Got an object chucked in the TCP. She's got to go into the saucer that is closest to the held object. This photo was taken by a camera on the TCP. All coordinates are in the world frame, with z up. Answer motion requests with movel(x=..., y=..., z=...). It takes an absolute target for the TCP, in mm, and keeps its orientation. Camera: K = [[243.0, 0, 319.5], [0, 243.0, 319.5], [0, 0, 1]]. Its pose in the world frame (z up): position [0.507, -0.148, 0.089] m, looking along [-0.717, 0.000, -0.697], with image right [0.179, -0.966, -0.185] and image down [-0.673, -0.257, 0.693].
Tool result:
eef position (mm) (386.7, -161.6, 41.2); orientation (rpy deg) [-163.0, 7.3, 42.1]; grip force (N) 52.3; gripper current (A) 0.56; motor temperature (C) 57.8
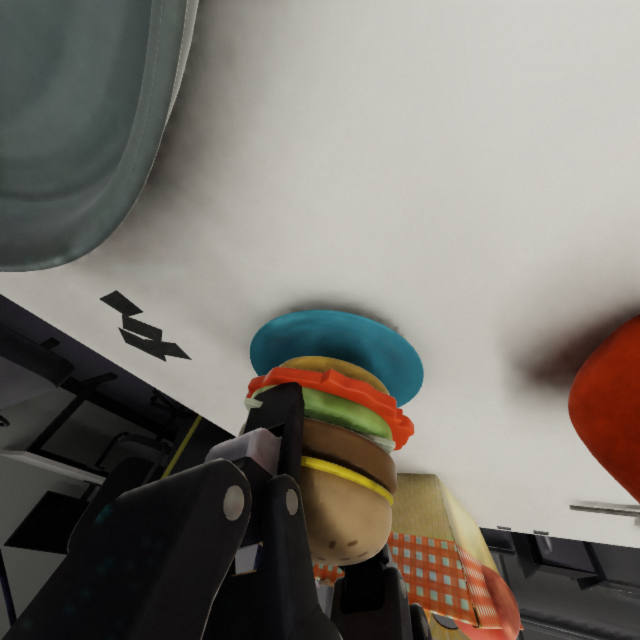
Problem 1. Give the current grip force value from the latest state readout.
52.3 N
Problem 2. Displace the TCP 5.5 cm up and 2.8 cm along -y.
movel(x=386.7, y=-189.6, z=96.2)
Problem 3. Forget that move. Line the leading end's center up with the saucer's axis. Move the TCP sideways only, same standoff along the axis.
movel(x=381.6, y=-162.3, z=41.2)
